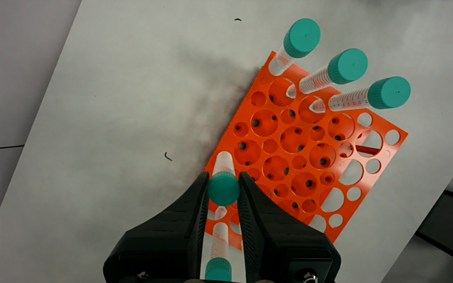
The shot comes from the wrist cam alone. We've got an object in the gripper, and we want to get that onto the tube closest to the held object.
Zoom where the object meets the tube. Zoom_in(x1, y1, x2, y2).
zoom_in(180, 140, 280, 240)
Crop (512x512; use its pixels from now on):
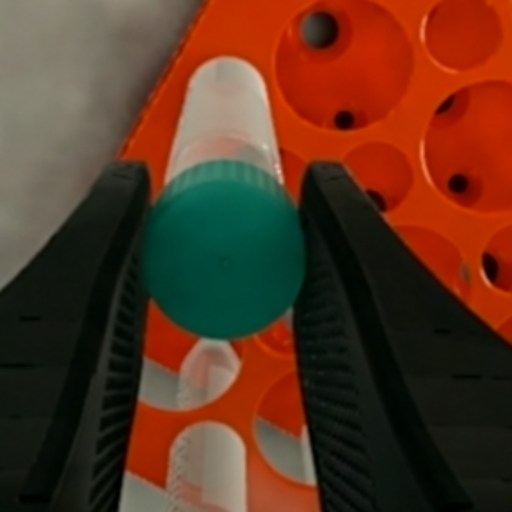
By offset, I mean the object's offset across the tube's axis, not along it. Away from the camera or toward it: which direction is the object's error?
Away from the camera.
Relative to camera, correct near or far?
Near
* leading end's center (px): [224, 234]
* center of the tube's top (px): [224, 187]
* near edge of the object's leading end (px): [227, 157]
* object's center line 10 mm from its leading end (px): [223, 261]
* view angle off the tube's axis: 18 degrees
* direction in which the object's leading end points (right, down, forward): [-0.01, -0.07, 1.00]
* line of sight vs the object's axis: 19 degrees
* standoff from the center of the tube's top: 2.4 mm
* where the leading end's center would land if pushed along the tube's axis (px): [224, 228]
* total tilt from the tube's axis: 2 degrees
